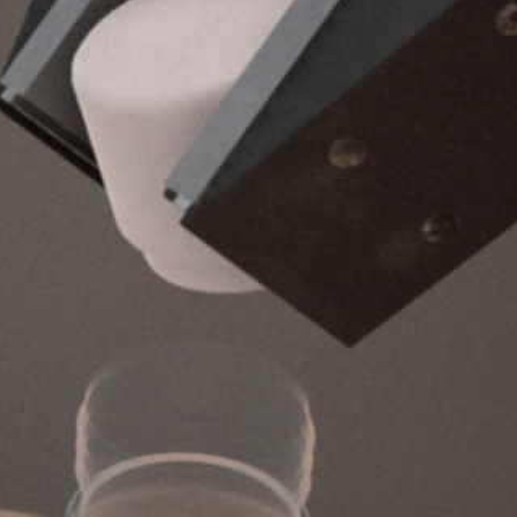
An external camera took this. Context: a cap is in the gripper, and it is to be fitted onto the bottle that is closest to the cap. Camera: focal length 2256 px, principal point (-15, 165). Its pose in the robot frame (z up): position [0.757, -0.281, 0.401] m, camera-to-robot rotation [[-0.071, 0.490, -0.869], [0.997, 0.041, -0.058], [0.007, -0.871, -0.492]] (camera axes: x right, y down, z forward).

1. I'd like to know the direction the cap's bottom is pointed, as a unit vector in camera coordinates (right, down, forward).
[0.31, 0.84, 0.44]
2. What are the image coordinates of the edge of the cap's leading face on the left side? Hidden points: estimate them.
(144, 244)
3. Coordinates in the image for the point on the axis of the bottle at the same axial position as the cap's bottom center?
(208, 232)
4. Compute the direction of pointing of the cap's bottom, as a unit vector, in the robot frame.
[0.01, 0.32, -0.95]
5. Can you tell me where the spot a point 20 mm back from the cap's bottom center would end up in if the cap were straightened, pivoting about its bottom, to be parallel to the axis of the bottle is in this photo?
(285, 53)
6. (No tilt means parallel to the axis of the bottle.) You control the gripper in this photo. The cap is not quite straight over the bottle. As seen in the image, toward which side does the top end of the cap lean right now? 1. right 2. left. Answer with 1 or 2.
2
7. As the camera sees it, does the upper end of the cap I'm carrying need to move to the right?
Yes
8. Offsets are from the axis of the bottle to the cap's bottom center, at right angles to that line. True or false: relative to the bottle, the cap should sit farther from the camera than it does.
False
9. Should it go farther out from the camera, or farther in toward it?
Farther in toward the camera, 4.2 mm.
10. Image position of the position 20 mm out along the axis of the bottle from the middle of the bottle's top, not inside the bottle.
(205, 268)
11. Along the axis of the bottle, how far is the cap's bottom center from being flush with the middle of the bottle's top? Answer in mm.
24.5 mm
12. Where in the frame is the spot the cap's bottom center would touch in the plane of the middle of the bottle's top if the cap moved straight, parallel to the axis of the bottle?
(257, 402)
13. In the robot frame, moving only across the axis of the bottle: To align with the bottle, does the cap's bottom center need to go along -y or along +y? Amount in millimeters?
-y, 7.1 mm
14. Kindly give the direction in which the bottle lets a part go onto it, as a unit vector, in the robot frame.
[0.00, 0.00, -1.00]
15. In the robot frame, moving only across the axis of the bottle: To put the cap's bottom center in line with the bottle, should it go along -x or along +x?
+x
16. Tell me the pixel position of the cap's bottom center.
(272, 217)
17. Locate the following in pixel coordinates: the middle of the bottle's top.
(196, 418)
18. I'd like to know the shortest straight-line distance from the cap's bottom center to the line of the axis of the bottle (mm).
8.0 mm
